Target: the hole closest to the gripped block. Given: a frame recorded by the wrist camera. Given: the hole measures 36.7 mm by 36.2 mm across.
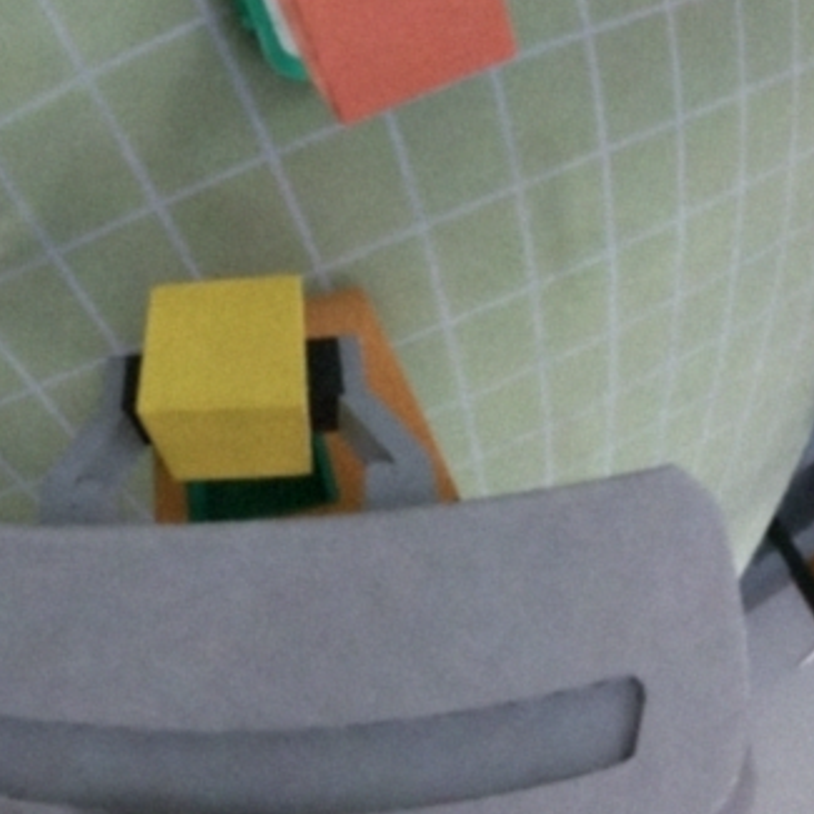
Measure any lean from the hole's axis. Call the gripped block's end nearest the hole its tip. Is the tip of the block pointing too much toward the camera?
No
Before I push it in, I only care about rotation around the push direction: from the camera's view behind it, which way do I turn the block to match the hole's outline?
Counterclockwise
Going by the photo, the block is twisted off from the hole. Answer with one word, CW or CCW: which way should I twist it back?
CCW
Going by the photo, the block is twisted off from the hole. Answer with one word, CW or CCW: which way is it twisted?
CW
